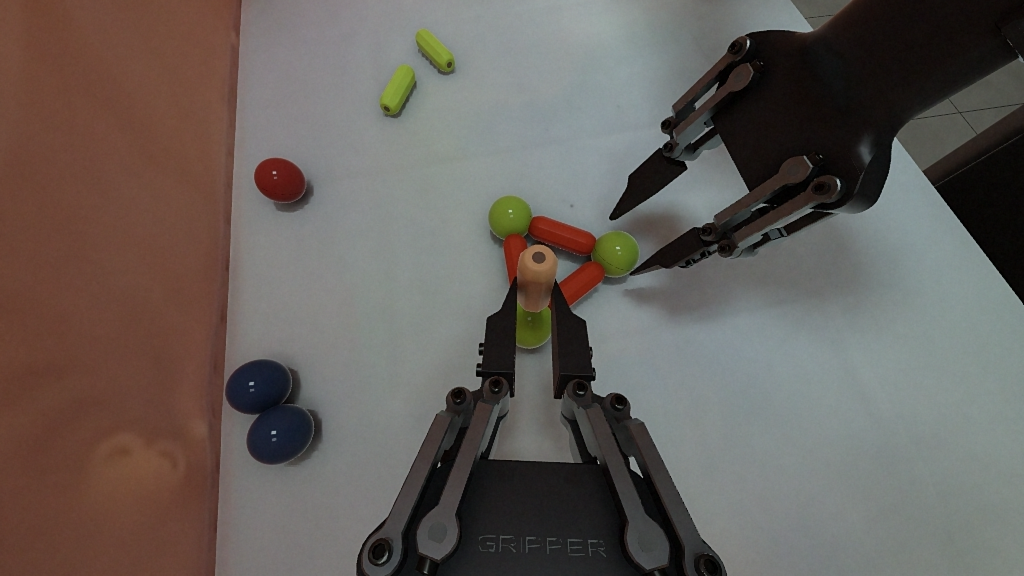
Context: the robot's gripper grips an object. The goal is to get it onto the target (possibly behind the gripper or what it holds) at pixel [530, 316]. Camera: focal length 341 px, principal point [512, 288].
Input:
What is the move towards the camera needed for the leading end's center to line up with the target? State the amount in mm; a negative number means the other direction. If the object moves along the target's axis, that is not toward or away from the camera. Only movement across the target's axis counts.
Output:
-0.1
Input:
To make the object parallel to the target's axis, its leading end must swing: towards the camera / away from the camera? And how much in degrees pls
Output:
4° away
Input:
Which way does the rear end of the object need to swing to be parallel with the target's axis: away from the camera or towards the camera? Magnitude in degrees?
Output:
4° towards
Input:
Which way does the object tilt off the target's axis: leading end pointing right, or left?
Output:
right
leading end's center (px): [531, 316]
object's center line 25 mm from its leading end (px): [532, 301]
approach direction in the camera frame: [-0.01, 0.34, 0.94]
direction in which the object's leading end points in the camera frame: [0.01, 0.40, 0.92]
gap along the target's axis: 2.1 mm
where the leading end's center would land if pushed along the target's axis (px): [530, 316]
